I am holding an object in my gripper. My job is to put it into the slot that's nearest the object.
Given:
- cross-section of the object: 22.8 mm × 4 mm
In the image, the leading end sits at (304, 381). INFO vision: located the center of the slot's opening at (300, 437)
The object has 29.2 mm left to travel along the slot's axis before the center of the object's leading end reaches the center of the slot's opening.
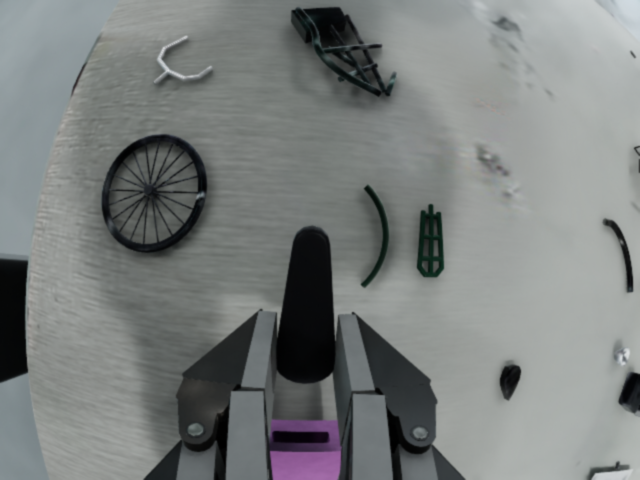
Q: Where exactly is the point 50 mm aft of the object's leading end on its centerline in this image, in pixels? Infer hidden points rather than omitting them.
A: (308, 272)
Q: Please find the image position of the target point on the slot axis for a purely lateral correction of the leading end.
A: (304, 395)
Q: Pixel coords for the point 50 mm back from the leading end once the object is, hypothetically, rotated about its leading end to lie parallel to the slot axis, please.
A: (313, 267)
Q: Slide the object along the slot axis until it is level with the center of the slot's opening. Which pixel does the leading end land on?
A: (301, 423)
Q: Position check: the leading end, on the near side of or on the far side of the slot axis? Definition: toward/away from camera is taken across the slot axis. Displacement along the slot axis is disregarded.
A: far side
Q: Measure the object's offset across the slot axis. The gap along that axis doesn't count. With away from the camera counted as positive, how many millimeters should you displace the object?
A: -7.9 mm
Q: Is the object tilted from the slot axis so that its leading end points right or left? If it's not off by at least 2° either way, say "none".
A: none
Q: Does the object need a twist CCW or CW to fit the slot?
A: It needs a 2° twist CCW.
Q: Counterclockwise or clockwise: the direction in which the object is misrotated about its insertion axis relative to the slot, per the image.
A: clockwise
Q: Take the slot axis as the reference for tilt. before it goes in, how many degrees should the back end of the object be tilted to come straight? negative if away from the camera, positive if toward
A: -4°
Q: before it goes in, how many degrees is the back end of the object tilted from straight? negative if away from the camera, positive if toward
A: +4°
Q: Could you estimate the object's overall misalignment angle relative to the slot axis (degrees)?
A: 4°
